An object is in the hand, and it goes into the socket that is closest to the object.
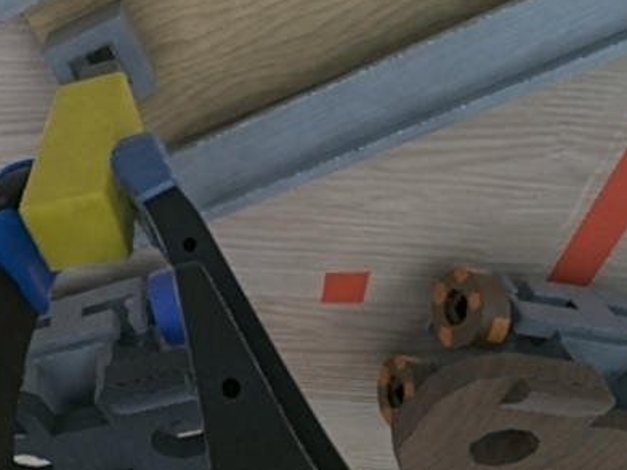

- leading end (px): (106, 76)
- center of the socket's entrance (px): (99, 72)
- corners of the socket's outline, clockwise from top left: (67, 62), (109, 42), (131, 82), (90, 100)
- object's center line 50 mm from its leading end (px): (87, 174)
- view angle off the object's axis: 28 deg
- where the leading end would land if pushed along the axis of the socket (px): (107, 67)
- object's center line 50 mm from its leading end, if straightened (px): (95, 166)
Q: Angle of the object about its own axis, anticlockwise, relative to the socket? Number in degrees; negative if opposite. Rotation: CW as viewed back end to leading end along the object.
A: -10
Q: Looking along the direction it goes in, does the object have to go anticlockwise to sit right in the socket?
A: Yes
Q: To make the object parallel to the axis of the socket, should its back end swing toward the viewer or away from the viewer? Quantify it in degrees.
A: toward, 3 deg
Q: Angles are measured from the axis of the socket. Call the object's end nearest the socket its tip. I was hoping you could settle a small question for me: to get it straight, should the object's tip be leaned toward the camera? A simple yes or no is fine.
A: No
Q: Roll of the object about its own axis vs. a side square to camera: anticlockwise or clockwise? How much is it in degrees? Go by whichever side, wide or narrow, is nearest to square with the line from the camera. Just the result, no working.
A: anticlockwise, 28 deg
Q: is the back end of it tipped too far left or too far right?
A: left
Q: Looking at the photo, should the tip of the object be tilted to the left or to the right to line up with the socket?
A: To the left.
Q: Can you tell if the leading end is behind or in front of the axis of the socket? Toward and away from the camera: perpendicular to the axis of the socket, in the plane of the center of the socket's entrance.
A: in front
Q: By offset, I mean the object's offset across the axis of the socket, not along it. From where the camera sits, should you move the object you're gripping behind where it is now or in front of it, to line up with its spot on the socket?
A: Behind
